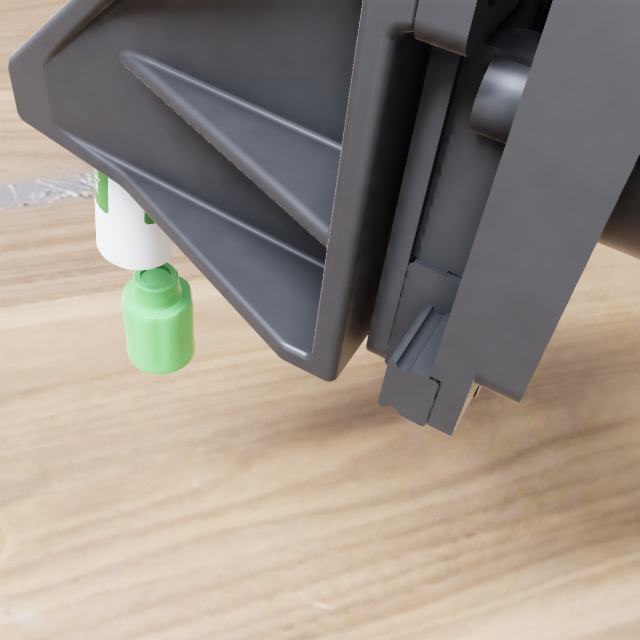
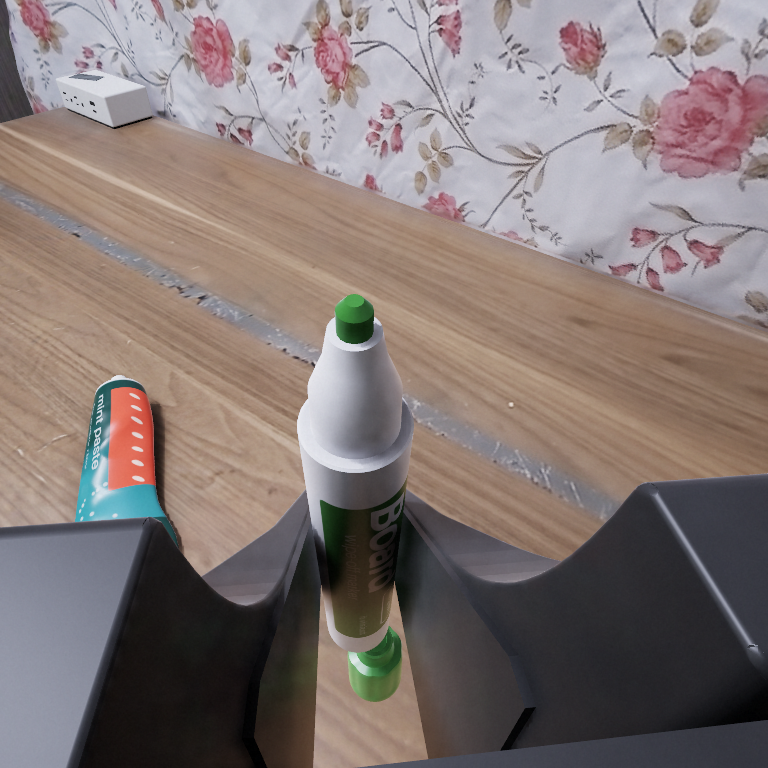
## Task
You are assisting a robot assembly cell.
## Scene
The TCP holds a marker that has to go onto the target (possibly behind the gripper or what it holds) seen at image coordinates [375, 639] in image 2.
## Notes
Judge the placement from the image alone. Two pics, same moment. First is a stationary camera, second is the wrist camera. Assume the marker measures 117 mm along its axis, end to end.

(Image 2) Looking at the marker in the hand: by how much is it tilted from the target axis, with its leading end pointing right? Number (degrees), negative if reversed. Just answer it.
-1
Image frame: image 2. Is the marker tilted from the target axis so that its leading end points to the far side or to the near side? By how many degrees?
Far side, 6°
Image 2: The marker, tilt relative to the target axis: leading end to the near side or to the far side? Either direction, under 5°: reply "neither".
Far side
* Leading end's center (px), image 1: (137, 242)
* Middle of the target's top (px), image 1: (155, 274)
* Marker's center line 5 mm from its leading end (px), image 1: (138, 226)
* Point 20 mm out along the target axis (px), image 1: (149, 208)
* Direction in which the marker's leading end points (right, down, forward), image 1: [-0.20, 0.62, 0.76]
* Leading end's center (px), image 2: (358, 620)
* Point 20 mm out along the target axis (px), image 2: (375, 609)
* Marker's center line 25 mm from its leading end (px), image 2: (357, 587)
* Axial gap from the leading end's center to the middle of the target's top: 13.7 mm
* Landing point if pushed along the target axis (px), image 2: (359, 640)
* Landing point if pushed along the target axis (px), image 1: (142, 286)
